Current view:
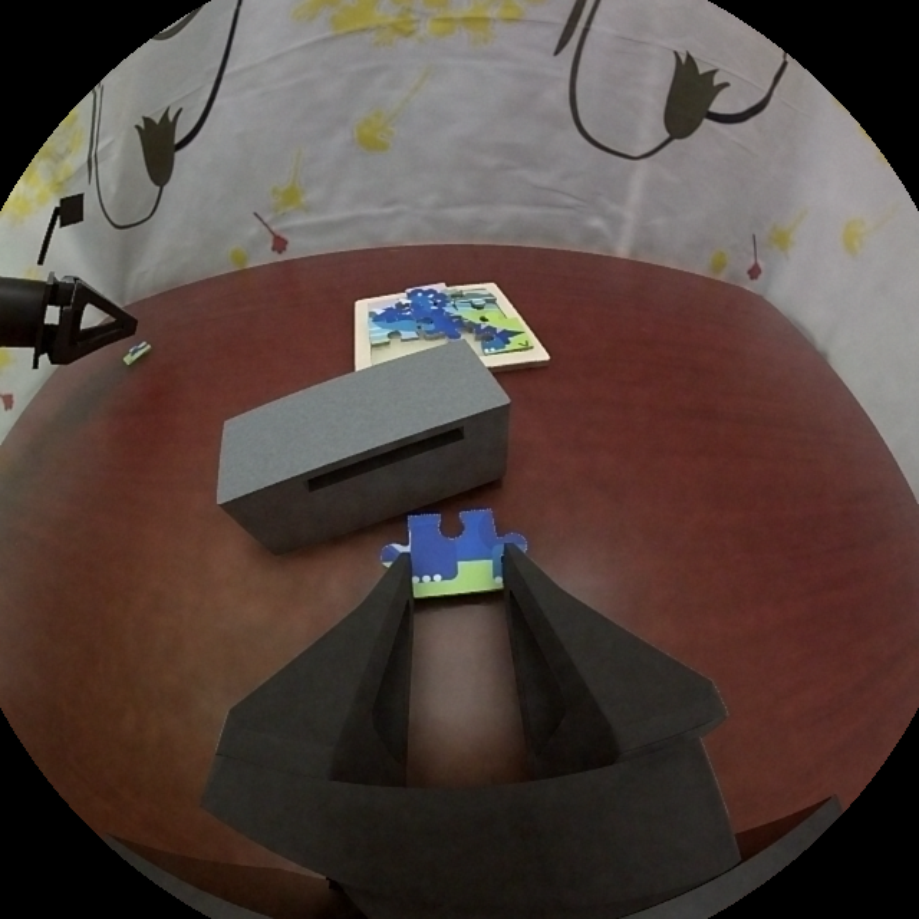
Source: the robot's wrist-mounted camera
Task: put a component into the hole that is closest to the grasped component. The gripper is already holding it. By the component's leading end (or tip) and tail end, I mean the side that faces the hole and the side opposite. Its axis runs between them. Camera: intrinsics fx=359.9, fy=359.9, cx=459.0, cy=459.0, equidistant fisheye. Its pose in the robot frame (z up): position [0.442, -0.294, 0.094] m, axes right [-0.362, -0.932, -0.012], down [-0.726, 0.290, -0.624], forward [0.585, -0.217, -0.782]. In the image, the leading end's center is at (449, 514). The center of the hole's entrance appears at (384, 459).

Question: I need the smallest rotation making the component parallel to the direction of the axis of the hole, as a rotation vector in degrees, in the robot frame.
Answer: [0, 1, 14]

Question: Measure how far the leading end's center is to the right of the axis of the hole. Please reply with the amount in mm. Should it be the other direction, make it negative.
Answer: 13.7

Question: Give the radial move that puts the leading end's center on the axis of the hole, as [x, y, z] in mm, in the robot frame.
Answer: [0.0, 16.4, 25.5]

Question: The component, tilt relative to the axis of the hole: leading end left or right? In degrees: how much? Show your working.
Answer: Leading end at (449, 514)
20 mm back along its center line: (456, 567)
If it were straight, that would be at (471, 563)
The difference has a component of 14.9 px left
At about 3.06 px/mm, that's 14.9 / 3.06 = 4.9 mm
Its tail end leans asin(4.9 / 20) = 14° that way, so its leading end points right
=> right, 14°

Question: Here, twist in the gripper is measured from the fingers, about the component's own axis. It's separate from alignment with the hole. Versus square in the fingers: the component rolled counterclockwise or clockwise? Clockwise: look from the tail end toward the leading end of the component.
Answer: clockwise

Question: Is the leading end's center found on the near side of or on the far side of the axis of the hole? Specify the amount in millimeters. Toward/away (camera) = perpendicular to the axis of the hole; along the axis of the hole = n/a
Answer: far side, 27.1 mm

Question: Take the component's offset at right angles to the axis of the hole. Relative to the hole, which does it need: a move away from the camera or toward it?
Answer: toward
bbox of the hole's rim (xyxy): [301, 425, 464, 492]
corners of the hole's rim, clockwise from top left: (301, 481), (463, 425), (464, 438), (309, 492)
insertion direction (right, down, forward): [-0.36, -0.73, 0.58]
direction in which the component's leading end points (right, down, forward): [-0.13, -0.79, 0.60]

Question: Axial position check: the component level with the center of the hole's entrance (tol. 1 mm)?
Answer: no
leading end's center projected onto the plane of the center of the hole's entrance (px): (439, 489)
